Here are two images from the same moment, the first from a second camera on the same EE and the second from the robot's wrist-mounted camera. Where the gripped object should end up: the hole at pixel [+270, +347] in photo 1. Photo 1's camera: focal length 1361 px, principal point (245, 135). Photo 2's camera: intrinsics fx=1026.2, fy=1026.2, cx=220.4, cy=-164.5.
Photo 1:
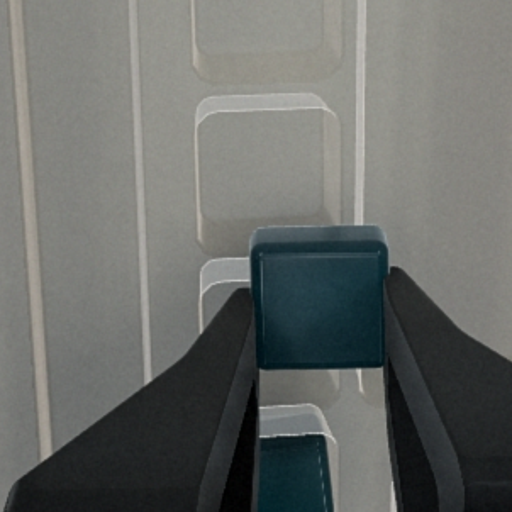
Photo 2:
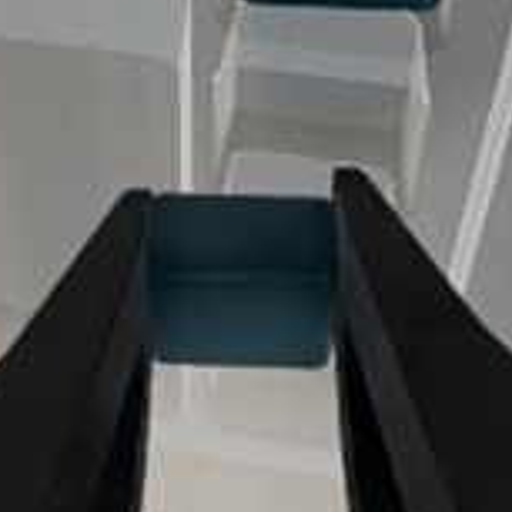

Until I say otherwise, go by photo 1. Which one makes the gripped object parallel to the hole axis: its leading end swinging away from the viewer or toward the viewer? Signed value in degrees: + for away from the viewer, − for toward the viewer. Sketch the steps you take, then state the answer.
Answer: If it were straight, the gripped object would be seen about 26° from end-on
It's seen about 23° from end-on
Its back end leans 26 - 23 = 3° toward the viewer, so its leading end points away from the viewer
Answer: -3
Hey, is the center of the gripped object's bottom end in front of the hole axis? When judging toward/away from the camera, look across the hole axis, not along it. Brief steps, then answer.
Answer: Photo 1: leading end at (318, 284), hole at (270, 347)
Photo 2: leading end at (241, 239), hole at (314, 151)
Let g be the gap along the axis, d the offset away from photo 1's camera, and s the offset to the right in photo 1
s ≈ 9.9 mm
In photo 1 it looks -7.5 mm out along the axis: 0.46 g + 0.89 d - 0.04 s = -7.5
In photo 2 it looks 10.2 mm out along the axis: 0.8 g - 0.59 d + 0.15 s = 10.2
Solving: g = 3.6 mm, d = -9.9 mm
Answer: Yes
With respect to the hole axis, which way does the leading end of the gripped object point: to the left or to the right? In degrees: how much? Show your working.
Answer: Leading end at (318, 284)
10 mm back along its center line: (320, 311)
If it were straight, that would be at (328, 312)
The difference has a component of 7.2 px to the left
At about 6.85 px/mm, that's 7.2 / 6.85 = 1.1 mm
Its back end leans asin(1.1 / 10) = 6° that way, so its leading end points to the right
Answer: 6 degrees right
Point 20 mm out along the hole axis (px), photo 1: (286, 410)
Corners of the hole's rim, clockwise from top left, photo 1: (198, 283), (341, 276), (339, 409), (201, 417)
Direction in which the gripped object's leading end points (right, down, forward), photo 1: [0.02, -0.29, 0.96]
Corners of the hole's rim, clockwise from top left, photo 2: (212, 64), (436, 92), (406, 229), (209, 202)
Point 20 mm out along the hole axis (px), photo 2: (299, 333)
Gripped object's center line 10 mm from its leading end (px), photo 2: (240, 327)
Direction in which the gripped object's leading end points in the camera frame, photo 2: [0.03, -0.60, 0.80]
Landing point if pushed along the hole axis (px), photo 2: (245, 210)
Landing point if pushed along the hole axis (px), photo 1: (314, 274)
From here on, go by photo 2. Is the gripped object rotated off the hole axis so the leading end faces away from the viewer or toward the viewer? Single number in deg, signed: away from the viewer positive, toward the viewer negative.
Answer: -1
